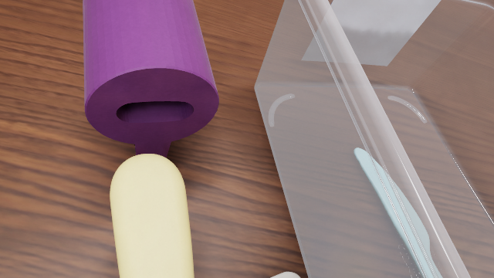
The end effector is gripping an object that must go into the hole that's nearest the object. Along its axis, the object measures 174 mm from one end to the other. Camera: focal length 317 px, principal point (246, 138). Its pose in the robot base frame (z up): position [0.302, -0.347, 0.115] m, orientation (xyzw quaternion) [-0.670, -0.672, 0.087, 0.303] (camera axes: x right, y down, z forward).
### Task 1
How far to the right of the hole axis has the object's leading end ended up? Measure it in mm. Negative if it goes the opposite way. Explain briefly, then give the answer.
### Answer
Leading end at (144, 155), hole at (156, 112)
Gap along the axis ≈ 16.5 mm
Pushed straight in, it lands at (139, 114)
Its miss has a component of 17.0 px left
Scale that way ≈ 2.94 px/mm
Offset = 17.0 / 2.94 = 5.8 mm
So: -5.8

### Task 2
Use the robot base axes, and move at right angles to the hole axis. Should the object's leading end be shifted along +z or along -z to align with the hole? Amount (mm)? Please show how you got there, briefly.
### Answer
Move right ≈ 5.8 mm, along [-0.18, 0.98, 0.11]
Move to the far side ≈ -0.2 mm, along [-0.02, 0.11, -0.99]
z: 5.8 × 0.11 + -0.2 × -0.99 = 0.8 mm
So: 0.8 mm +z

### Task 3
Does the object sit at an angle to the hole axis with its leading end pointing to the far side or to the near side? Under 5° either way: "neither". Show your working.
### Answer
Leading end at (144, 155)
30 mm back along its center line: (155, 247)
If it were straight, that would be at (155, 247)
The difference has a component of 0.6 px to the far side
At about 0.82 px/mm, that's 0.6 / 0.82 = 0.7 mm
Its tail end leans asin(0.7 / 30) = 1° that way, so its leading end points to the near side
So: neither

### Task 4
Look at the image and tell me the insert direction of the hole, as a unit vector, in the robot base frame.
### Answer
[-0.98, -0.18, 0.00]

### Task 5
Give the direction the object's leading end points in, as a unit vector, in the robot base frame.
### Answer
[-0.98, -0.19, 0.02]

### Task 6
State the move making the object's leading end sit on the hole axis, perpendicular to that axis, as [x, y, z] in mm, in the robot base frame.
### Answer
[-1.0, 5.6, 0.9]

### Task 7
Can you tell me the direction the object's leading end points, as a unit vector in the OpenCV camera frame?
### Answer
[-0.25, -0.86, 0.44]
